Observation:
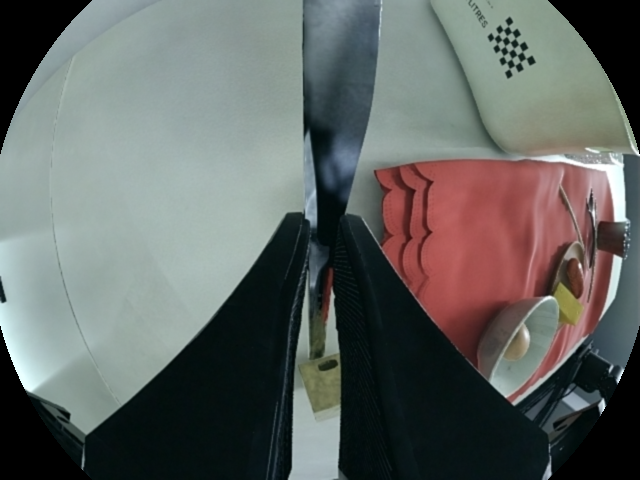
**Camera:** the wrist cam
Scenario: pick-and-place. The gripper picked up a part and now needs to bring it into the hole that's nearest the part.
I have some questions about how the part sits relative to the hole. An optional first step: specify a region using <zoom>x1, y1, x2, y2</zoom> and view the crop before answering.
<zoom>270, 310, 370, 410</zoom>
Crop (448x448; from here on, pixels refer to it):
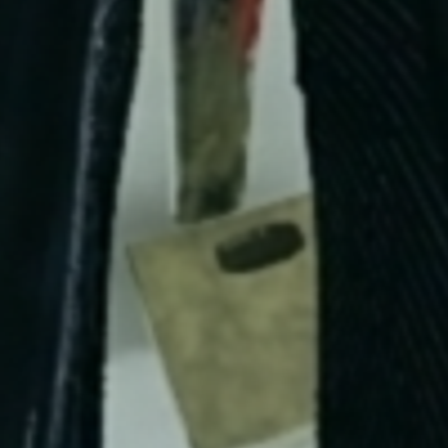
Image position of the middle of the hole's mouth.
(259, 247)
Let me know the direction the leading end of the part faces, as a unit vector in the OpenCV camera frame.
[-0.03, 0.74, 0.68]
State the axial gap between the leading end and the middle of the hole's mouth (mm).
5.4 mm
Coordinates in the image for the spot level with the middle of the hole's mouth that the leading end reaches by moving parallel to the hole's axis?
(209, 225)
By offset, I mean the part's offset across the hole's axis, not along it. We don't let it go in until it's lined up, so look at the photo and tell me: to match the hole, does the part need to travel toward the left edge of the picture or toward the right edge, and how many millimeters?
Toward the right edge, 7.8 mm
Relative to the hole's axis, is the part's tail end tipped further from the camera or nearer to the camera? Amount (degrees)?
Nearer, 7°
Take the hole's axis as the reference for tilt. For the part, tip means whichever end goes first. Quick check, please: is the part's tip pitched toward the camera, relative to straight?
No
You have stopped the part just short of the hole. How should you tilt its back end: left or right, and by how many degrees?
Left, 3°
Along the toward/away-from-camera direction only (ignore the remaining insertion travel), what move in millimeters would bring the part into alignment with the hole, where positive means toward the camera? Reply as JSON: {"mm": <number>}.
{"mm": 4.2}
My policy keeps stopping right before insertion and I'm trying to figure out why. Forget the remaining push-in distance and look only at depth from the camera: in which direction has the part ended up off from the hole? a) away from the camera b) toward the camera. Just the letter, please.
a
